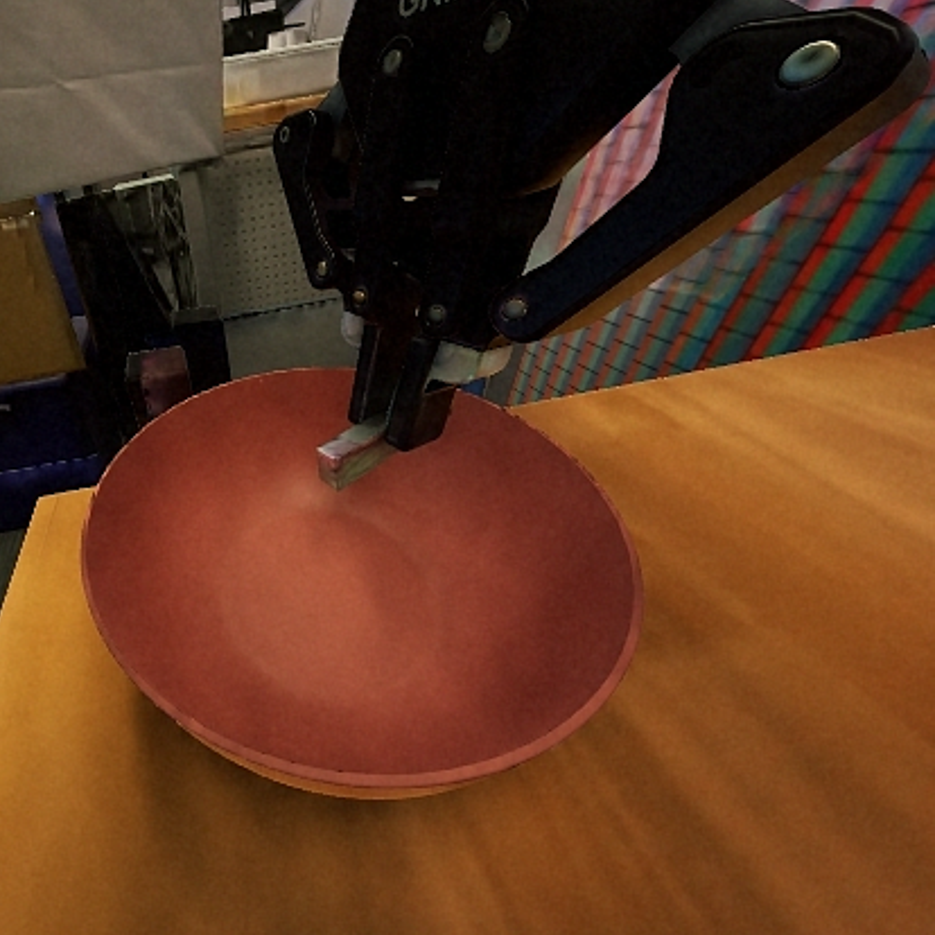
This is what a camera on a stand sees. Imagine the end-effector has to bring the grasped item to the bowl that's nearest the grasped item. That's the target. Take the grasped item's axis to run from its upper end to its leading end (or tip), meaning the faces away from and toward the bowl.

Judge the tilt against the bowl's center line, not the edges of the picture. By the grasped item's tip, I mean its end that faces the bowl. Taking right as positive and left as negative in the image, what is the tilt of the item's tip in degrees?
4°
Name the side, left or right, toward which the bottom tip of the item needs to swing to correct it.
left
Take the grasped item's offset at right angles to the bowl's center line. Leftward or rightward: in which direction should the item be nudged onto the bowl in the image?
Leftward
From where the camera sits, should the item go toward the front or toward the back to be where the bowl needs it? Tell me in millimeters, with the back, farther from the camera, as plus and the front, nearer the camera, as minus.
-14 mm
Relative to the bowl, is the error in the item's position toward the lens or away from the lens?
Away from the lens
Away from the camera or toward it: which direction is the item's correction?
Toward the camera.
